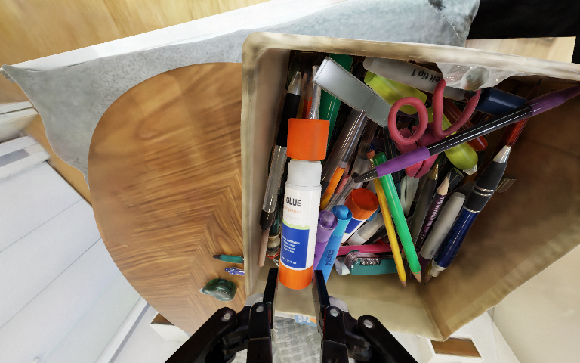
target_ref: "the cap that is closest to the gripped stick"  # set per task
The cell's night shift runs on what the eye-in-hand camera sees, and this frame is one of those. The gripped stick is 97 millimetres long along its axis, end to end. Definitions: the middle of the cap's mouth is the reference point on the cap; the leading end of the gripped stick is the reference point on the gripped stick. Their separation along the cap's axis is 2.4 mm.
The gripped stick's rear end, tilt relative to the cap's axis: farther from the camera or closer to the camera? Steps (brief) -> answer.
Leading end at (305, 159)
50 mm back along its center line: (300, 225)
If it were straight, that would be at (300, 221)
The difference has a component of 4.4 px closer to the camera
At about 0.64 px/mm, that's 4.4 / 0.64 = 6.9 mm
Its rear end leans asin(6.9 / 50) = 8° that way, so its leading end points farther from the camera
Final answer: closer
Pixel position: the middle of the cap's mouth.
(305, 156)
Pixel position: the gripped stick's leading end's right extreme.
(321, 160)
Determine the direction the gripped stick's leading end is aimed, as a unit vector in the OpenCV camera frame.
[0.06, -0.98, -0.17]
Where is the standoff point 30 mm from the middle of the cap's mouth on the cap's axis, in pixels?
(302, 196)
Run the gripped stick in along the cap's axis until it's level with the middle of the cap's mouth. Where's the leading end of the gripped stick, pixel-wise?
(305, 156)
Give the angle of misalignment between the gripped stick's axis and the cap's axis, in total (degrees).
8
